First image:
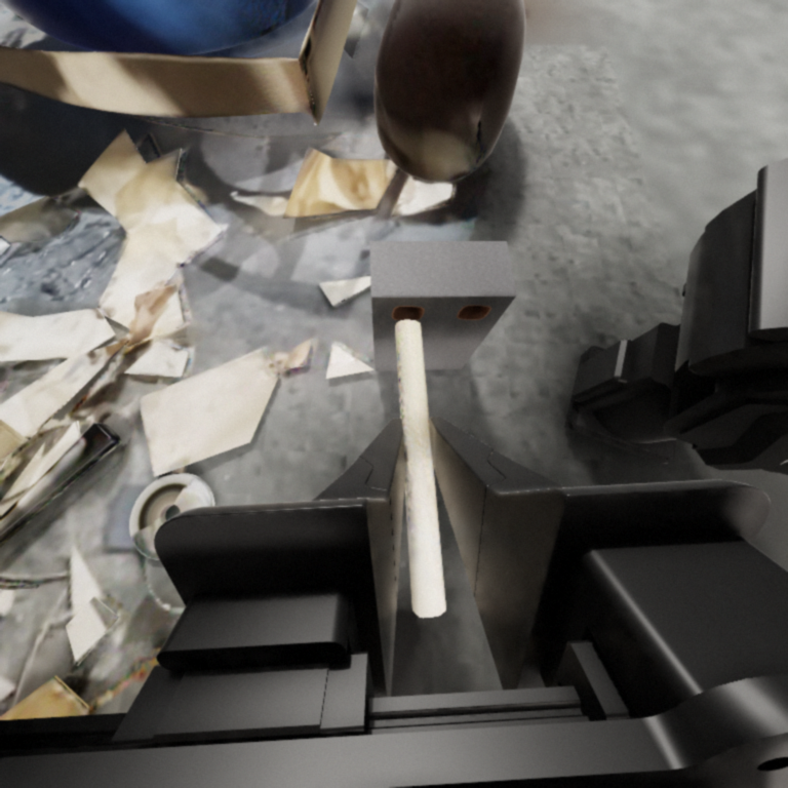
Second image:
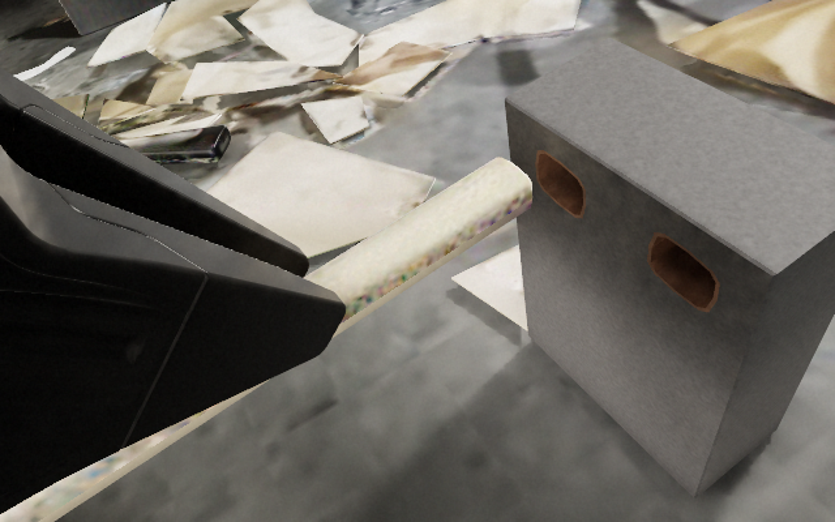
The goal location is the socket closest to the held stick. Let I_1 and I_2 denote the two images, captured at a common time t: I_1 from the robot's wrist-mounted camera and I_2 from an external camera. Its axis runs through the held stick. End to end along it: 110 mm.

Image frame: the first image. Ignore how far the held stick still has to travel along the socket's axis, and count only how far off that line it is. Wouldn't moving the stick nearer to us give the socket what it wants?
No
